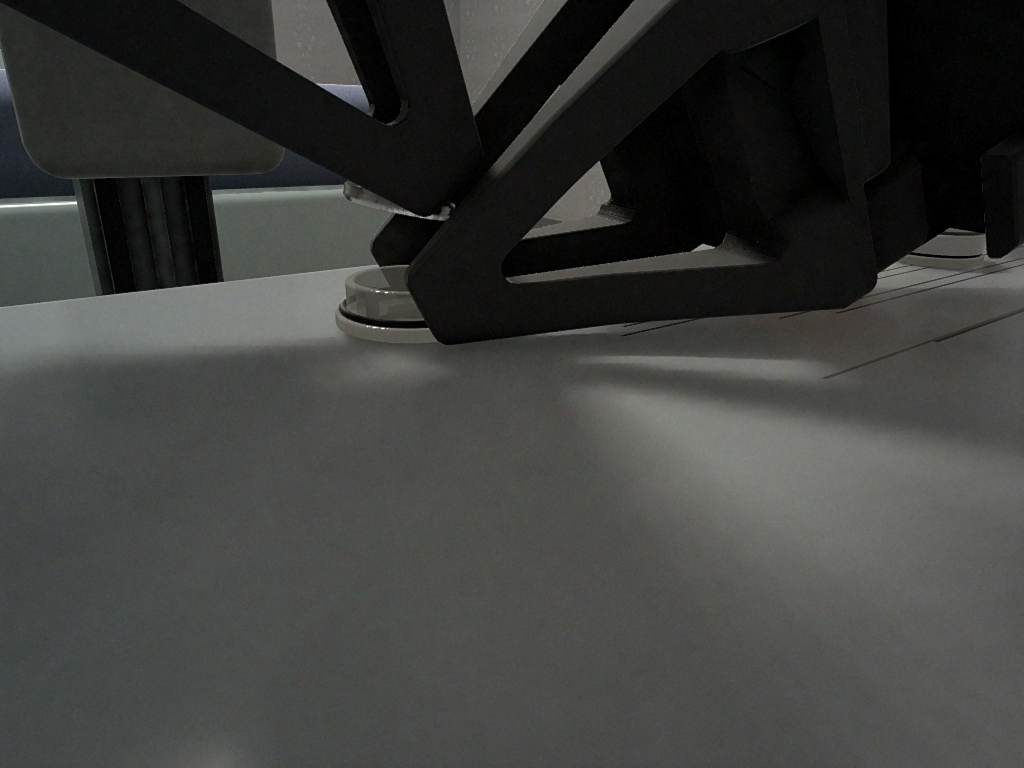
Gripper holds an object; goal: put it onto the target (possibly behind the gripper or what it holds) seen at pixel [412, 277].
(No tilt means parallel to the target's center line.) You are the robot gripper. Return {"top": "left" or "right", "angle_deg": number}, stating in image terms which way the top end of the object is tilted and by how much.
{"top": "right", "angle_deg": 11}
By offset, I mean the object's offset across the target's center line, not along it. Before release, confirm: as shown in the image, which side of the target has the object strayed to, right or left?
Left
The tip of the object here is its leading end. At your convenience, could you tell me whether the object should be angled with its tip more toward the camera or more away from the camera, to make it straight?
Away
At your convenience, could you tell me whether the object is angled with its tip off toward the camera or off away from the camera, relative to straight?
Toward
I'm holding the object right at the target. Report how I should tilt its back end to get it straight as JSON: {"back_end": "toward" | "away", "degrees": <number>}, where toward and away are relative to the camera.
{"back_end": "toward", "degrees": 3}
